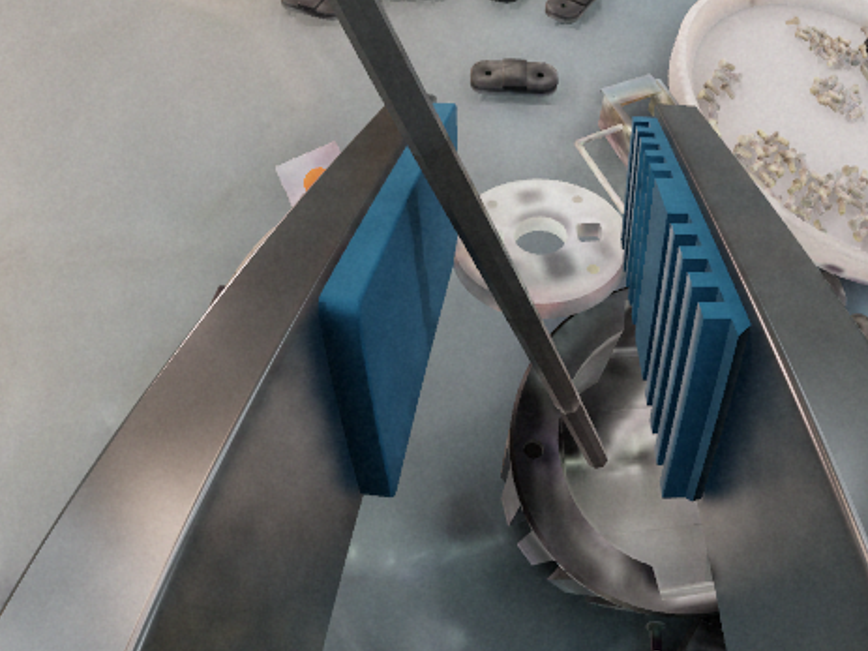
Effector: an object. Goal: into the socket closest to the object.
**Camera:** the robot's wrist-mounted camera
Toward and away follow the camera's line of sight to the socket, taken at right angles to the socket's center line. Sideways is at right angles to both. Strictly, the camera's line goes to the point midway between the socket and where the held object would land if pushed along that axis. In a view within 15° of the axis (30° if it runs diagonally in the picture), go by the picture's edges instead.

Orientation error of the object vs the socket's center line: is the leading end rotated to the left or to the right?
right

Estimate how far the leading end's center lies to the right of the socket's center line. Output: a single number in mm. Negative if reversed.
-32.2

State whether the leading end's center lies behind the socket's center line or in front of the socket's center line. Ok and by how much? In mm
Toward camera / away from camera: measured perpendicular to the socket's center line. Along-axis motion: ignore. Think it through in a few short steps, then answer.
Leading end at (539, 248), socket at (693, 438)
Gap along the axis ≈ 4.6 mm
Pushed straight in, it lands at (536, 264)
Its miss has a component of 80.8 px away from the viewer
Scale that way ≈ 6.33 px/mm
Offset = 80.8 / 6.33 = 12.8 mm
Answer: 12.8 mm behind

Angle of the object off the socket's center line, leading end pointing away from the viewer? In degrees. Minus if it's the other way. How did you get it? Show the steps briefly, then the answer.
Leading end at (539, 248)
10 mm back along its center line: (541, 197)
If it were straight, that would be at (547, 210)
The difference has a component of 10.8 px away from the viewer
At about 6.36 px/mm, that's 10.8 / 6.36 = 1.7 mm
Its back end leans asin(1.7 / 10) = 10° that way, so its leading end points toward the viewer
Answer: -10
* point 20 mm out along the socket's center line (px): (748, 396)
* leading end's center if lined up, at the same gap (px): (704, 430)
